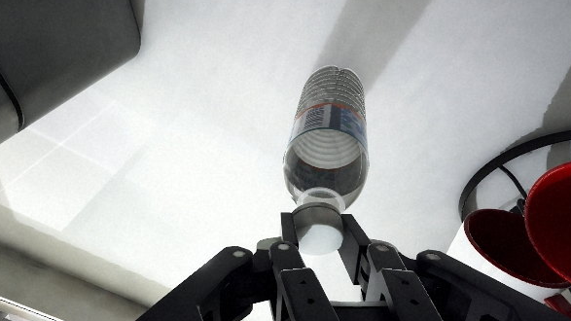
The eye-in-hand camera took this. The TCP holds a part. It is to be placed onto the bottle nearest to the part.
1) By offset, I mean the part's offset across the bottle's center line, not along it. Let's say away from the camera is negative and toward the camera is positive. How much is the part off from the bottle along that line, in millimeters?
+15.0 mm
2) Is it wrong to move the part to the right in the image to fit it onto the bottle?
No
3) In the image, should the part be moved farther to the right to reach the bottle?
Yes
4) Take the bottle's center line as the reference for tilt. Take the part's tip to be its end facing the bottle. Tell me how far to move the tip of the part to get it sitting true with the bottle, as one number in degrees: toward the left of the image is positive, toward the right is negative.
-10°
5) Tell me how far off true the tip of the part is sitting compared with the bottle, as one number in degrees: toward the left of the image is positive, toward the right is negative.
10°
